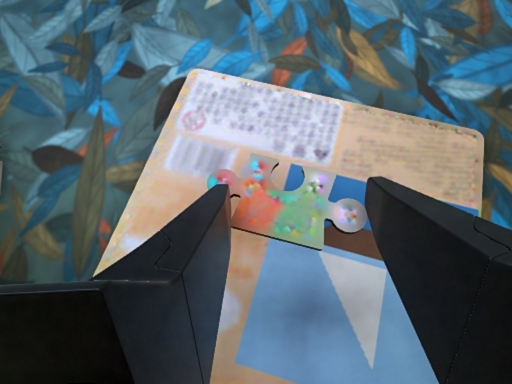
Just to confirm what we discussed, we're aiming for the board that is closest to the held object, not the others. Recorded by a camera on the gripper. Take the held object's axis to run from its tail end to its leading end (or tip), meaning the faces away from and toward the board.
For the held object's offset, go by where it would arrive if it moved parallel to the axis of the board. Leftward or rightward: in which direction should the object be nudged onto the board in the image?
Rightward

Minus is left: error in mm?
-7 mm
